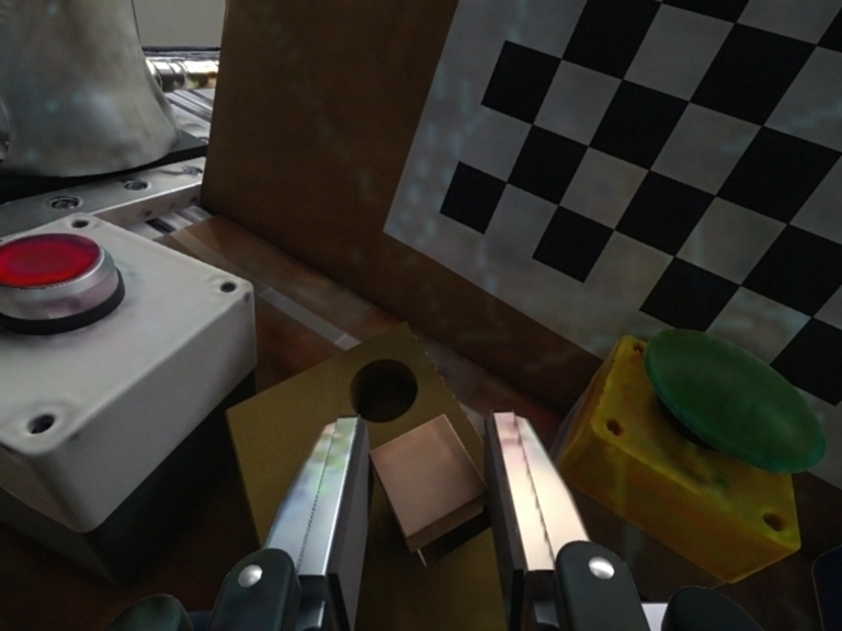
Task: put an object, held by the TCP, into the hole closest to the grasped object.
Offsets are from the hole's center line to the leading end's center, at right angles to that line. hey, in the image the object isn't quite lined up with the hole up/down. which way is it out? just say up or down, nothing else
up
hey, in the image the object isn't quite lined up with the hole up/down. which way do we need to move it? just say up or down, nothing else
down
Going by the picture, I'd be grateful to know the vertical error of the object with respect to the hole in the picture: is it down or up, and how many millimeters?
Up, 1 mm
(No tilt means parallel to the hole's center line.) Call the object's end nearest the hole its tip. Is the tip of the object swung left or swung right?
It's swung left.
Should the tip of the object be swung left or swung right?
It should be swung right.
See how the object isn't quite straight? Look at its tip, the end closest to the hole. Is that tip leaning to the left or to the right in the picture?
Left
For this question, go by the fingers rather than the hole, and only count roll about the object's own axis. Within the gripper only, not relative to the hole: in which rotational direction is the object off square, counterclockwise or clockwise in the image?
Counterclockwise
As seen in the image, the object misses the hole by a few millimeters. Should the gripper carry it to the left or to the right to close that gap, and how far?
To the right, 3 mm
